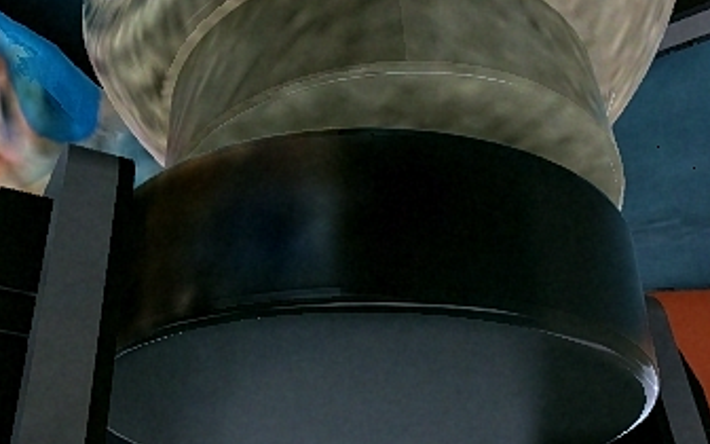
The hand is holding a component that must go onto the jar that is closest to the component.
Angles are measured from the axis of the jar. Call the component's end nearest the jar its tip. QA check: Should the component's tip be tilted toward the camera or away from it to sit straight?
The tip should be tilted 7° away from the camera.
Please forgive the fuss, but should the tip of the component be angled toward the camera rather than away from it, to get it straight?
No
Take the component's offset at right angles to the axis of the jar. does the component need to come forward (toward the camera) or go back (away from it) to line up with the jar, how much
forward, 0.7 mm
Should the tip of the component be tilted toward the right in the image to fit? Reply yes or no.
no
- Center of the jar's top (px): (390, 229)
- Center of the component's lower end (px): (360, 267)
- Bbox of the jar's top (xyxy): [159, 69, 624, 339]
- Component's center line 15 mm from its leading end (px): (361, 392)
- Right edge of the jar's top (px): (626, 212)
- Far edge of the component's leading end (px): (371, 358)
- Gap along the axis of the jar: 4.5 mm
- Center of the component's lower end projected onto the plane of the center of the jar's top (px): (358, 235)
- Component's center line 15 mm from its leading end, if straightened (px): (368, 386)
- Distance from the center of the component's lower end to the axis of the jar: 3.9 mm
